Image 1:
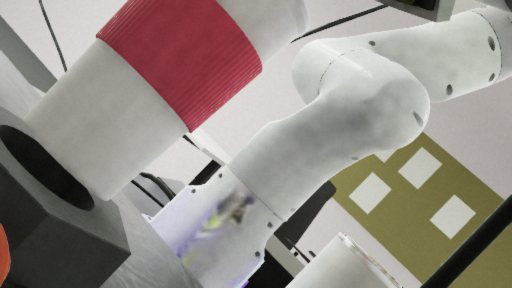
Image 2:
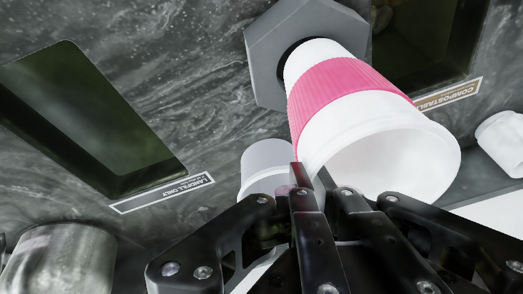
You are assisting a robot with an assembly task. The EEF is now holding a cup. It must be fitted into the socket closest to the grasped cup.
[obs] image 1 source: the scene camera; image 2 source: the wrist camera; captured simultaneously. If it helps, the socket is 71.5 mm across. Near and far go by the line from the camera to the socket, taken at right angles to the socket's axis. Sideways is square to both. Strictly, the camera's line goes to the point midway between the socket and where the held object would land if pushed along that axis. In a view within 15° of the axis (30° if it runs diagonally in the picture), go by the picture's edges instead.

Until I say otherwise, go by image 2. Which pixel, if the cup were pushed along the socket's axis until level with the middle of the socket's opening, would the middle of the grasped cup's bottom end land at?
[313, 66]
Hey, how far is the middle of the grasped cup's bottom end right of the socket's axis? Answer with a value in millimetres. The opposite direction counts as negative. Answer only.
+4.5
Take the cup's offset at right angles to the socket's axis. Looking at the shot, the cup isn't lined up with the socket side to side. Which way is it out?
Right
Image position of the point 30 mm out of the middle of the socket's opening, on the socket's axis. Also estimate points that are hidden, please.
[318, 84]
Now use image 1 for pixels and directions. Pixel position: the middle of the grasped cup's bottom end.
[64, 161]
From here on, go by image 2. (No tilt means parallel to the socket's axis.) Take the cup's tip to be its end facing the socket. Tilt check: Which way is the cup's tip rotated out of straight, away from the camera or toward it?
The tip is rotated 8.2° away from the camera.
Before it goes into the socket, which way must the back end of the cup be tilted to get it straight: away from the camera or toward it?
The back end must be tilted 8.2° away from the camera.
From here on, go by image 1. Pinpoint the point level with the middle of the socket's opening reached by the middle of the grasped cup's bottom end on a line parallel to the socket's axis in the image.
[53, 173]
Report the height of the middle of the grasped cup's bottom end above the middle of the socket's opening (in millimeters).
9.2 mm
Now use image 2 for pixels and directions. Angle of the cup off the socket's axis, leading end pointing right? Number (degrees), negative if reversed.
+0.7
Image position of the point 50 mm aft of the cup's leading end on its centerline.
[328, 94]
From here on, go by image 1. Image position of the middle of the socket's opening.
[48, 167]
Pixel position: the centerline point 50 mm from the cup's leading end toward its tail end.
[126, 101]
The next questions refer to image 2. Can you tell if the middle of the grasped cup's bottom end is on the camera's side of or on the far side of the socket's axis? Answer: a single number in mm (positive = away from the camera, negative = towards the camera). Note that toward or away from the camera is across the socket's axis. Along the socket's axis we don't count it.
-0.4
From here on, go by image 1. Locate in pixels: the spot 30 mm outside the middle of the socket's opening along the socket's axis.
[83, 130]
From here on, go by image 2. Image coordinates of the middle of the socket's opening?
[309, 69]
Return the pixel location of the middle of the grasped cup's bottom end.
[315, 71]
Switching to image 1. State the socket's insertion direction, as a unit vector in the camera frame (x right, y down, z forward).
[-0.70, 0.72, 0.01]
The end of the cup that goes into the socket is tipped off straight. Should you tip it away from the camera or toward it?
away
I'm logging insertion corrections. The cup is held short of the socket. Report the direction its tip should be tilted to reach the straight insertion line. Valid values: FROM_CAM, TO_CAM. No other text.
FROM_CAM
